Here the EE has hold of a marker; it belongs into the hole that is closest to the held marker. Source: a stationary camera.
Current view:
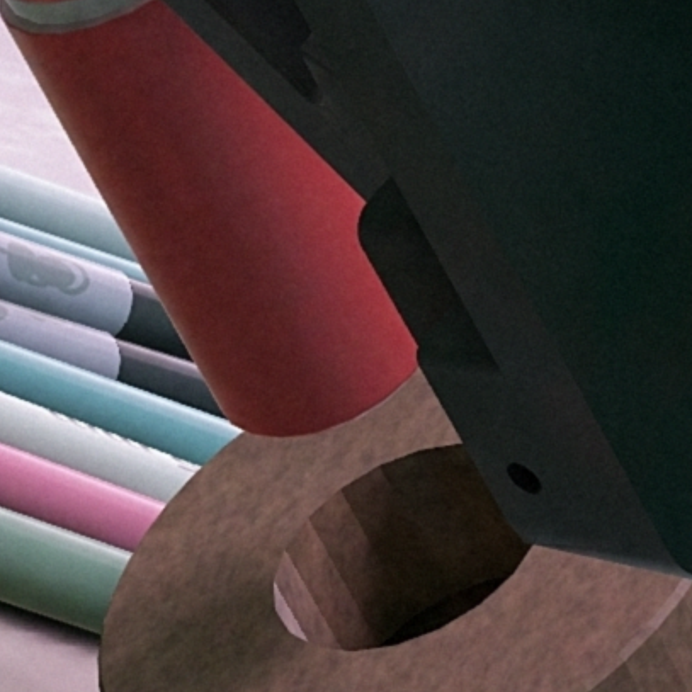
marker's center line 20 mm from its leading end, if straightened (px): [233, 180]
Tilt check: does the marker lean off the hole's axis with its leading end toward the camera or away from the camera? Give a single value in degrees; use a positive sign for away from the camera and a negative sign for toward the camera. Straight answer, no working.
0
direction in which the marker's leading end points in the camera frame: [0.40, 0.74, 0.54]
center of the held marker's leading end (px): [332, 363]
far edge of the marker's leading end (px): [301, 306]
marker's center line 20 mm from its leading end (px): [234, 181]
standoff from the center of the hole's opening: 17.3 mm
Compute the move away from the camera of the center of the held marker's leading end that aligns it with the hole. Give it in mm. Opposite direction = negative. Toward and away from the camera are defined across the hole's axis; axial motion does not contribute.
-3.6
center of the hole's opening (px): [408, 545]
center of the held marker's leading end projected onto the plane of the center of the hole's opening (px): [414, 513]
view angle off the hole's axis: 54°
